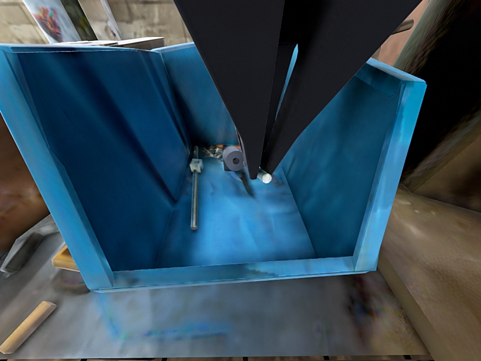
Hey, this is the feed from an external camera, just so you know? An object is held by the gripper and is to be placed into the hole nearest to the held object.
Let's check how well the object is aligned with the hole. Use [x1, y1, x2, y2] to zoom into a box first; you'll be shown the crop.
[170, 100, 270, 200]
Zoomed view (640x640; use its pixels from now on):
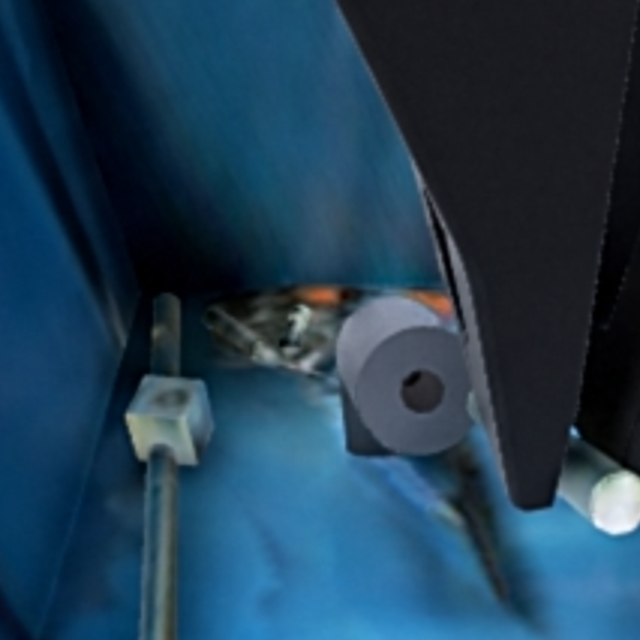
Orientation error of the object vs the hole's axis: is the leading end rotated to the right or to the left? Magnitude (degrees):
right, 1 degree
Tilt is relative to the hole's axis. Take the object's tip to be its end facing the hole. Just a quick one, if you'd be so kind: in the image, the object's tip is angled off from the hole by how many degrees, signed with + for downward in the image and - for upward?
+4°
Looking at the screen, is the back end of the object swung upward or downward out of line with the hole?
upward
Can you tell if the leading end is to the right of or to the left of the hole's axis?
right
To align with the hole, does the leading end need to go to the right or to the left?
left
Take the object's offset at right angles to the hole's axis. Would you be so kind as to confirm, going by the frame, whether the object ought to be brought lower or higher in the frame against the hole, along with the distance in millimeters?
Lower, 2.7 mm
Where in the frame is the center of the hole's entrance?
(422, 391)
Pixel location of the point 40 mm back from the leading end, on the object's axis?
(592, 483)
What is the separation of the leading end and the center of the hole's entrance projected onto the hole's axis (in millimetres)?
18.8 mm
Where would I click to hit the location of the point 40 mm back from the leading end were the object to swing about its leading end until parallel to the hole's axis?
(596, 511)
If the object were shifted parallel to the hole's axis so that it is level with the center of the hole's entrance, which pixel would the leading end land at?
(454, 371)
